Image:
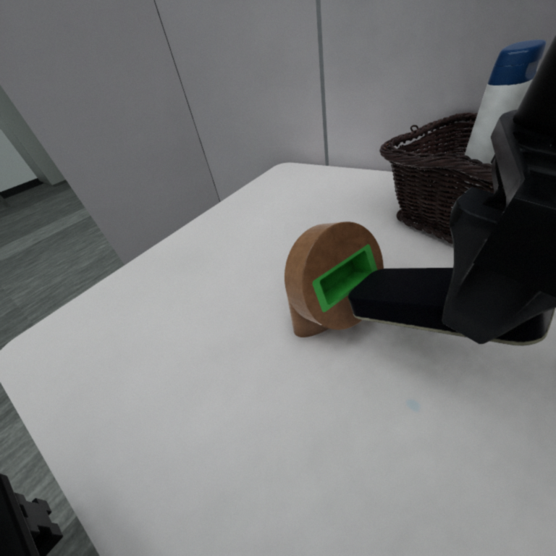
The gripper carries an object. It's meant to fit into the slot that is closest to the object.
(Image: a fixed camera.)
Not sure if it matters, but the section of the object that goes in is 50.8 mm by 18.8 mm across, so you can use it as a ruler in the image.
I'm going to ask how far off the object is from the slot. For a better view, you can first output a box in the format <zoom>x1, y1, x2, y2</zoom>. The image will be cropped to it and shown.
<zoom>280, 180, 490, 390</zoom>
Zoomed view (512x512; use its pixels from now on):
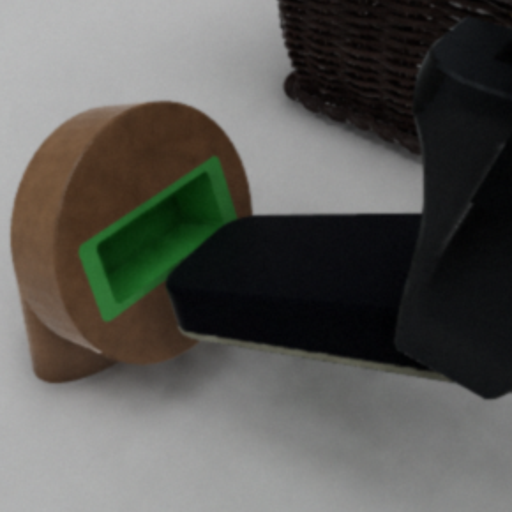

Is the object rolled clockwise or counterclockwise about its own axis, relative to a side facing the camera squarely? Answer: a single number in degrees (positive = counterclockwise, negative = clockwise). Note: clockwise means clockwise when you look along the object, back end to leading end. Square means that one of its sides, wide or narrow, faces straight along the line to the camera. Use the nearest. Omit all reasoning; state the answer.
33

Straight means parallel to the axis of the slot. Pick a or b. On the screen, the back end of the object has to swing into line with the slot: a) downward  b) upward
a

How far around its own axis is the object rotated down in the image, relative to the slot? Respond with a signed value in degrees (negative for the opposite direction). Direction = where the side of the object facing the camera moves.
-1

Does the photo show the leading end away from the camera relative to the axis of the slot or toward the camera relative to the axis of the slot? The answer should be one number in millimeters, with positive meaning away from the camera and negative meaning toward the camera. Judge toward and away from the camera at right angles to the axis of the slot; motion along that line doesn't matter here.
9

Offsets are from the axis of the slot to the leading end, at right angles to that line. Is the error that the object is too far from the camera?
Yes

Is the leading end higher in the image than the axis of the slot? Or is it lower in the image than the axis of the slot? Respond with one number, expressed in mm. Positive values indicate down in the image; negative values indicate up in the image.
10

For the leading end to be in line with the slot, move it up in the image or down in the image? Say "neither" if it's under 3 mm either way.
up

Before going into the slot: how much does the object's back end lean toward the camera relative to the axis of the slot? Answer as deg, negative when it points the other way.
-6

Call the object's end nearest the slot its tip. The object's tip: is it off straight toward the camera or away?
Toward, by 6°.
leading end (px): (200, 272)
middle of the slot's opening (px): (163, 235)
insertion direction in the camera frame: [-0.49, -0.12, 0.86]
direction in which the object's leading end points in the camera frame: [-0.60, -0.02, 0.80]
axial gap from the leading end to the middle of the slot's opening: 11 mm
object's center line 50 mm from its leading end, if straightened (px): (339, 301)
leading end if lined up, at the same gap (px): (186, 239)
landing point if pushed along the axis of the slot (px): (177, 267)
